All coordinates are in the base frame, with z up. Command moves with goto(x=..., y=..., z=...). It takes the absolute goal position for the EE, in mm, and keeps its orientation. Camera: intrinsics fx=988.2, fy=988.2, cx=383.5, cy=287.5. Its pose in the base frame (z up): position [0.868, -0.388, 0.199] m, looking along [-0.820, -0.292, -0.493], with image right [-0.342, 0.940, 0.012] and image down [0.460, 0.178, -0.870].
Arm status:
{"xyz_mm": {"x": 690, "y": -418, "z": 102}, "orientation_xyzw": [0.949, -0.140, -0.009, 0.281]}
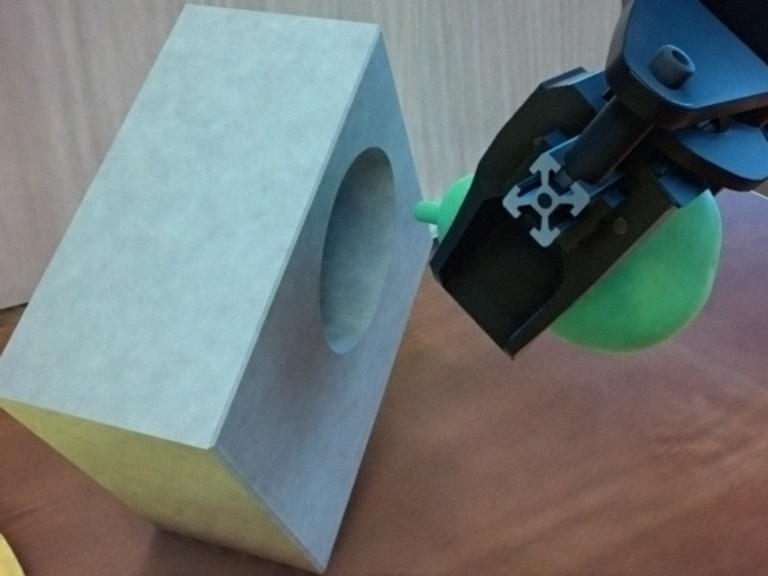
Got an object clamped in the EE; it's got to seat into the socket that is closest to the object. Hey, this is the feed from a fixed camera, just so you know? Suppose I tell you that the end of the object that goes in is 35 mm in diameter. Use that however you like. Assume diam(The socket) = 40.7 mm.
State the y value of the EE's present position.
-418
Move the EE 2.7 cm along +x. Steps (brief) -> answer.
Now at {"x": 690, "y": -418, "z": 102}
Move by {"x": 27, "y": 0, "z": 0}
x: 690 + 27 = 717
y: -418 + 0 = -418
z: 102 + 0 = 102
Answer: goto(x=717, y=-418, z=102)
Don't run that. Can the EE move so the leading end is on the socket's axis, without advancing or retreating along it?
goto(x=710, y=-418, z=101)
